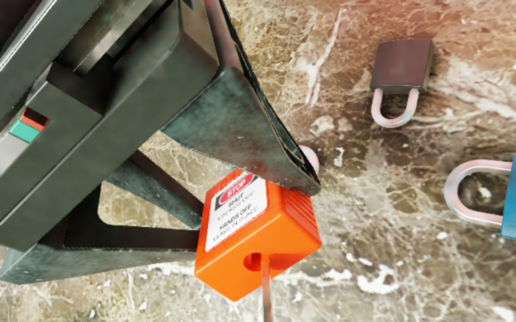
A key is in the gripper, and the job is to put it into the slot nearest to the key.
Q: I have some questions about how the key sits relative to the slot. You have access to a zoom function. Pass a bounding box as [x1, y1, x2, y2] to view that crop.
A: [170, 192, 300, 322]
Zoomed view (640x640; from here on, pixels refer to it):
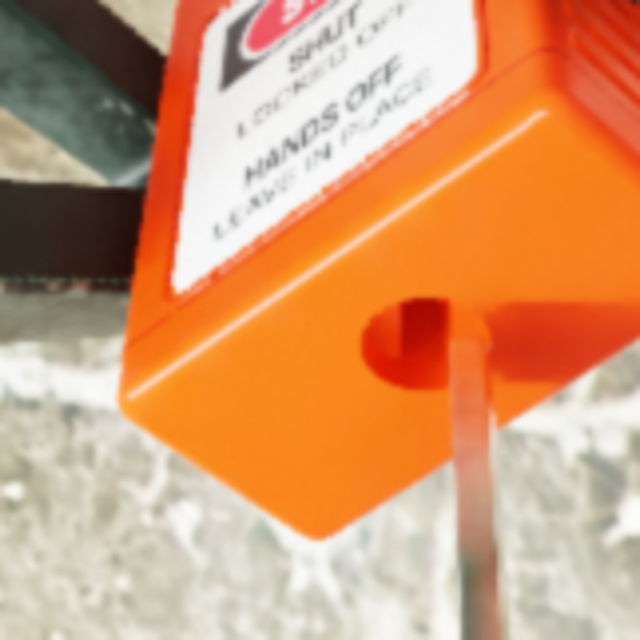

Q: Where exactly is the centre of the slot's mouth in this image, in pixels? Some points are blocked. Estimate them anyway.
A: (425, 344)

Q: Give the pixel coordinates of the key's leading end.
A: (470, 350)

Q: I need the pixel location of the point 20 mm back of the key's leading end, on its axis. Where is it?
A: (484, 608)

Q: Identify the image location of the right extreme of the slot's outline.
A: (491, 341)

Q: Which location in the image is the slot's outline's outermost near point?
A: (422, 297)

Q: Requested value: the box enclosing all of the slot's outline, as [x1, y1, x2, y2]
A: [360, 297, 490, 391]

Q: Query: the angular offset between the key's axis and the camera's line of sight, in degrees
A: 43°

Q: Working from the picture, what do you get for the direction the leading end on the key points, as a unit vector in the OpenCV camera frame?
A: [-0.02, -0.46, 0.89]

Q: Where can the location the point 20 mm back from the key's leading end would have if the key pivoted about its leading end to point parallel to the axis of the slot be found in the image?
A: (487, 625)

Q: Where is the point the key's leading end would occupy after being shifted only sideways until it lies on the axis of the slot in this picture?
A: (425, 357)

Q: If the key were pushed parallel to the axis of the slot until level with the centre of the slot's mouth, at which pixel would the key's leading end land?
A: (469, 337)

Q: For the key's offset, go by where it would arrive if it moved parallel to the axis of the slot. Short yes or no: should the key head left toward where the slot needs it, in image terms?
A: Yes

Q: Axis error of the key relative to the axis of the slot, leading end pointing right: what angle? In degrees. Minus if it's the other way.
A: 0

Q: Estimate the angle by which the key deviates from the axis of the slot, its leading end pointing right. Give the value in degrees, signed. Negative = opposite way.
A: 0

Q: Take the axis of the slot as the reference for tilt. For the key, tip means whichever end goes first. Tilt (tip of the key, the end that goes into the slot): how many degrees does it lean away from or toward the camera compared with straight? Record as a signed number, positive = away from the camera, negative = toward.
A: 4°

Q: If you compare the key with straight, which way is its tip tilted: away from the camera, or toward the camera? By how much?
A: Away from the camera, 4 degrees
